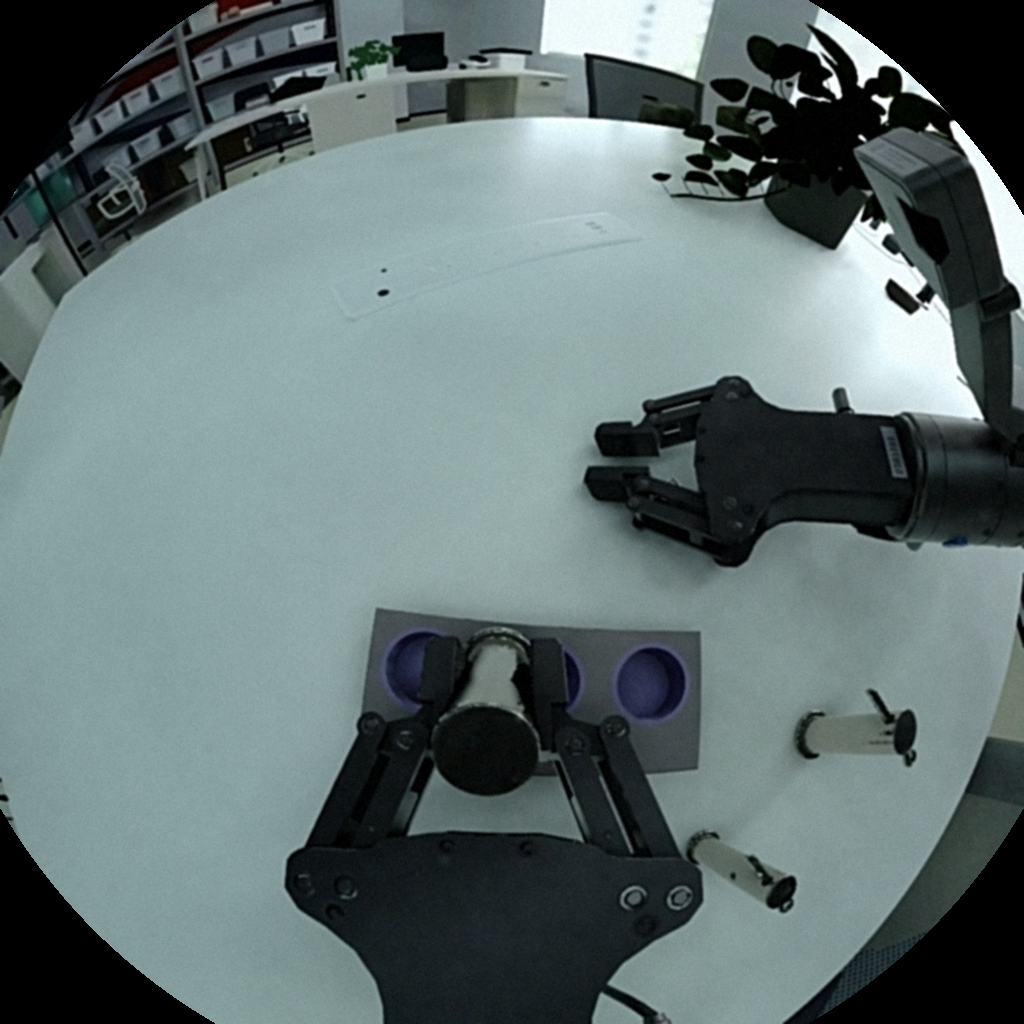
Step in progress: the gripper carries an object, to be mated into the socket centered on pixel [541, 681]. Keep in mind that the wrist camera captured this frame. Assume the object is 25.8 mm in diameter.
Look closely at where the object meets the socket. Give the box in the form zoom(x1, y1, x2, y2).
zoom(360, 520, 650, 810)
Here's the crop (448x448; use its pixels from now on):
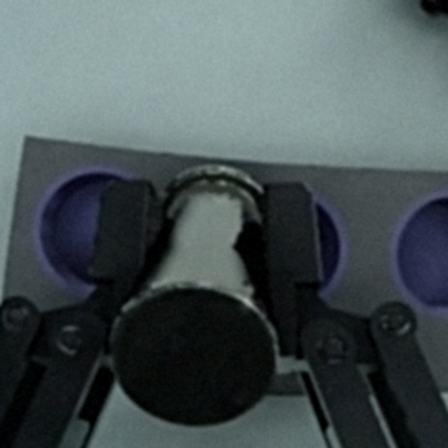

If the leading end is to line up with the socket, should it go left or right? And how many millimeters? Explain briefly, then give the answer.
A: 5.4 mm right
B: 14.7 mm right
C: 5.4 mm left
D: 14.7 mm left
Leading end at [214, 223], socket at [280, 249]
Gap along the axis ≈ 6.4 mm
Pushed straight in, it lands at [213, 225]
Its miss has a component of 66.4 px left
Scale that way ≈ 4.52 px/mm
Offset = 66.4 / 4.52 = 14.7 mm
Final answer: B

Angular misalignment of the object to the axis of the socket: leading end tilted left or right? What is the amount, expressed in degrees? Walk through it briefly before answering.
Leading end at [214, 223]
50 mm back along its center line: [200, 313]
If it were straight, that would be at [221, 201]
The difference has a component of 20.8 px left
At about 7.44 px/mm, that's 20.8 / 7.44 = 2.8 mm
Its back end leans asin(2.8 / 50) = 3° that way, so its leading end points right
Final answer: right, 3°

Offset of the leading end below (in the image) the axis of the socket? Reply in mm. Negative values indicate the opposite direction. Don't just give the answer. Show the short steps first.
Leading end at [214, 223], socket at [280, 249]
Gap along the axis ≈ 6.4 mm
Pushed straight in, it lands at [213, 225]
Its miss has a component of 24.4 px up in the image
Scale that way ≈ 4.41 px/mm
Offset = 24.4 / 4.41 = 5.5 mm
Final answer: -5.5

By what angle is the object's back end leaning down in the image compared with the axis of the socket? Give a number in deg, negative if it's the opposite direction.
18

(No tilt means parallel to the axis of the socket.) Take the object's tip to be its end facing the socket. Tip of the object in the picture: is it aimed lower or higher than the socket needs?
higher
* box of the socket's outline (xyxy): [219, 190, 339, 308]
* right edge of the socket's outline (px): [340, 247]
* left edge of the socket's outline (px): [219, 249]
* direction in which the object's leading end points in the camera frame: [0.01, 0.12, 0.99]
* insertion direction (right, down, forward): [-0.05, 0.42, 0.91]
